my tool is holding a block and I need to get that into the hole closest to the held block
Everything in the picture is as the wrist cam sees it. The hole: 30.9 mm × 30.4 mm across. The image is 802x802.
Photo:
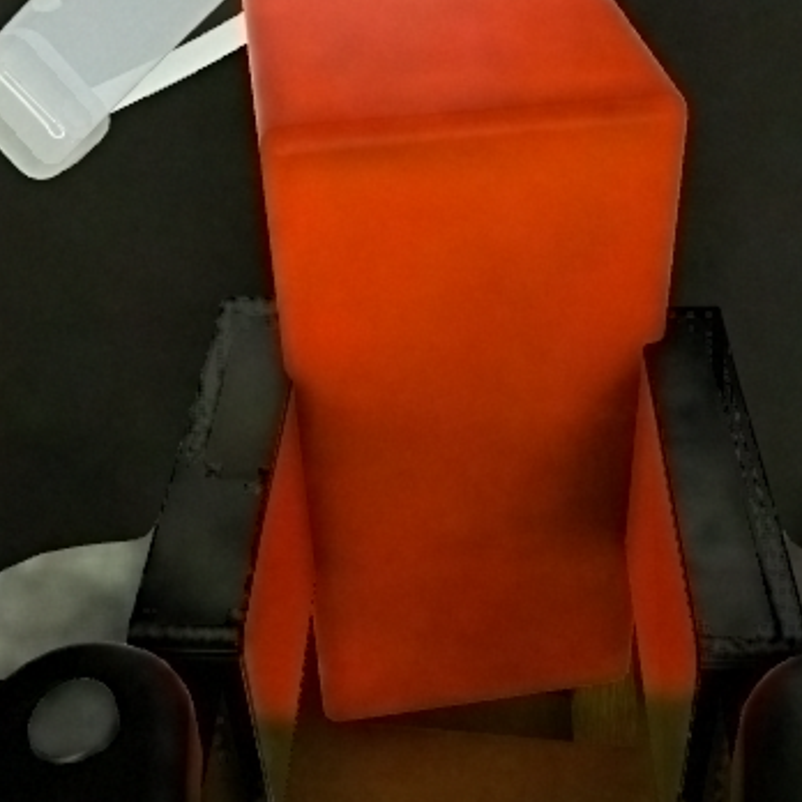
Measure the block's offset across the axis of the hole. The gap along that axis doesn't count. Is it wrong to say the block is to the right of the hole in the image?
Yes
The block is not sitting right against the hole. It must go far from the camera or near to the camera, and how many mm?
Far from the camera, by 1 mm.
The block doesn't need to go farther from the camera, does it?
Yes, it does.
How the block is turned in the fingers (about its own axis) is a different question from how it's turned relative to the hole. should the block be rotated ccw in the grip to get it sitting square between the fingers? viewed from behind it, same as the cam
no
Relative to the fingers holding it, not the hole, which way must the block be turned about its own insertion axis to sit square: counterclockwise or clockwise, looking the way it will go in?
Clockwise
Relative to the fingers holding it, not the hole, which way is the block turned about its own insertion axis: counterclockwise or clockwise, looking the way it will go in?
Counterclockwise
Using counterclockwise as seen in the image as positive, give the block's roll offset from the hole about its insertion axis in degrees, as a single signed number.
11.2
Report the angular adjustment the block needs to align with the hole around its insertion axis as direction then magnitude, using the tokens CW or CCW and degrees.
CW 11.2
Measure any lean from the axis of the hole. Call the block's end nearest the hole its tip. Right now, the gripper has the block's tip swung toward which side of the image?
Right
